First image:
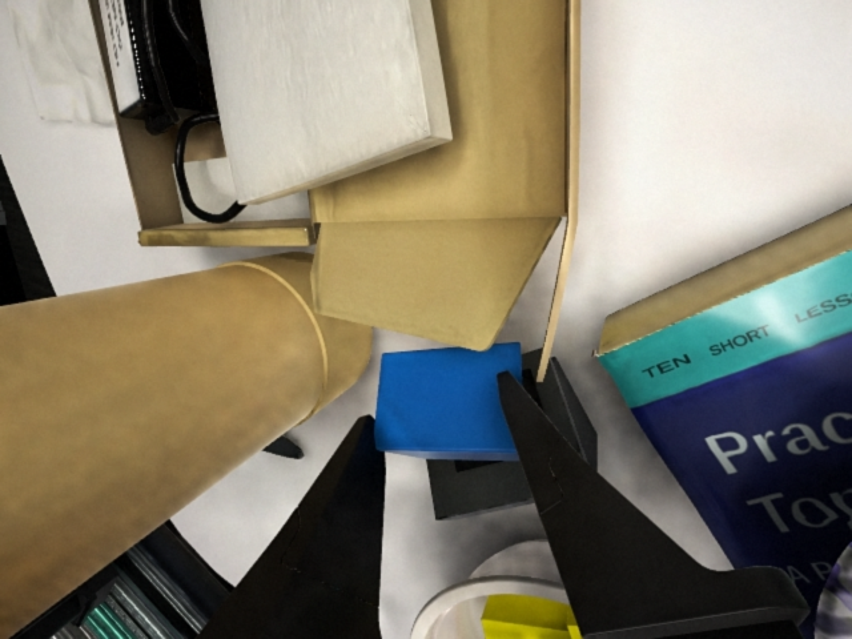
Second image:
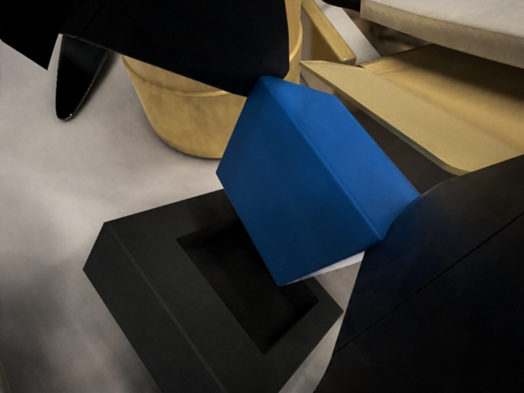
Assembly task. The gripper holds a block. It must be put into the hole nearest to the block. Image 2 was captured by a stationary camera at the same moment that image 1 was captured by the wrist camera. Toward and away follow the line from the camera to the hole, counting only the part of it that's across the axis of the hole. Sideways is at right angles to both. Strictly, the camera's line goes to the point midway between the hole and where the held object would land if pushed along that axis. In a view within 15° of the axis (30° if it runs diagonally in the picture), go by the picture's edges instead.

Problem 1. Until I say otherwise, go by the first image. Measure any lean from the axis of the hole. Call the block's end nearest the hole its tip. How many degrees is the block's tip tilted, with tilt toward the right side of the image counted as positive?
-2°

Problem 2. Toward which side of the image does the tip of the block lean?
Left

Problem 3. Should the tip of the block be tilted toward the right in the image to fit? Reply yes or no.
yes

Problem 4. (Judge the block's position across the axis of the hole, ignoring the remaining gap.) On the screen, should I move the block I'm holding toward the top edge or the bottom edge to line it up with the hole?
top

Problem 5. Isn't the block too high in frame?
No

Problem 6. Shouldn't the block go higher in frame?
Yes

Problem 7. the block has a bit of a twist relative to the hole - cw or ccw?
cw

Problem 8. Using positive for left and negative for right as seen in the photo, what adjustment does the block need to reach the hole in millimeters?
-2.4 mm

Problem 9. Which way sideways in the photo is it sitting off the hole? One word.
left

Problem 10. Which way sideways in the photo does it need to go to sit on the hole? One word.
right

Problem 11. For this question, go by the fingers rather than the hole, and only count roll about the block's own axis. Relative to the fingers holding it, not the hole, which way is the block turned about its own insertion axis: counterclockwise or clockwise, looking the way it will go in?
Clockwise

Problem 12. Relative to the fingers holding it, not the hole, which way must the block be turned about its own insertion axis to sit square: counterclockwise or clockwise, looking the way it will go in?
Counterclockwise
